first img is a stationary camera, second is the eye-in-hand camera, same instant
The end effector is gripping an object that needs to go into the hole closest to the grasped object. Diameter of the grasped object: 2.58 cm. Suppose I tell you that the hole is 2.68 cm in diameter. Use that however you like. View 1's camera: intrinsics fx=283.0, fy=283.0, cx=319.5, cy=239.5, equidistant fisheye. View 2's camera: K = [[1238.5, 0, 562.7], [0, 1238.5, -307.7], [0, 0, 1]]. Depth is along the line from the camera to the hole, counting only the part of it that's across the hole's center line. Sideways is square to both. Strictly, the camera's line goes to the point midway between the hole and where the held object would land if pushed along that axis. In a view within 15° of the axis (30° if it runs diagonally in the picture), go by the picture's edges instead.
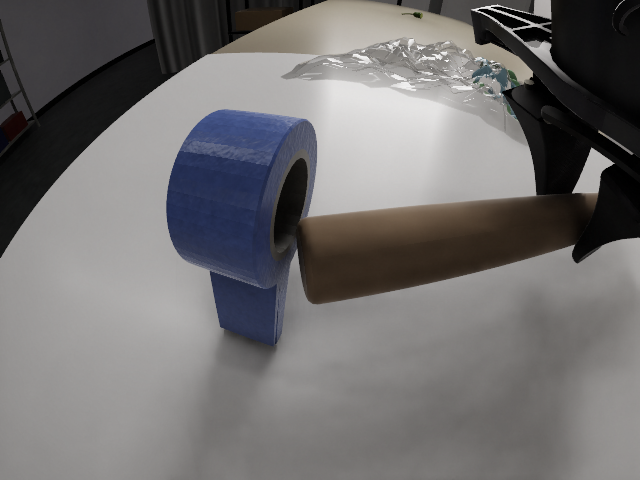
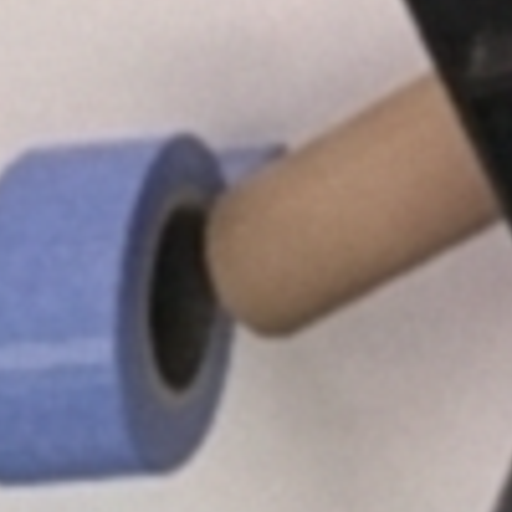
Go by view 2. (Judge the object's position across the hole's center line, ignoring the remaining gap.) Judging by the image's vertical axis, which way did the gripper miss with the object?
Up

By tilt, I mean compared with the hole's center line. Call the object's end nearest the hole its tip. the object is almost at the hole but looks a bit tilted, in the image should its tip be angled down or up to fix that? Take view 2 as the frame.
its tip should be angled up.

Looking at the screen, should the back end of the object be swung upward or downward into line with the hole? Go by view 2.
downward

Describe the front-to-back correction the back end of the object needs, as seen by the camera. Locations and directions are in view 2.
Leaning away from the camera

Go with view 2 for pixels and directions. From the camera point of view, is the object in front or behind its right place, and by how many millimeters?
Behind, 15.7 mm

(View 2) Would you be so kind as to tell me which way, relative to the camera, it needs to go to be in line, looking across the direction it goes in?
Toward the camera
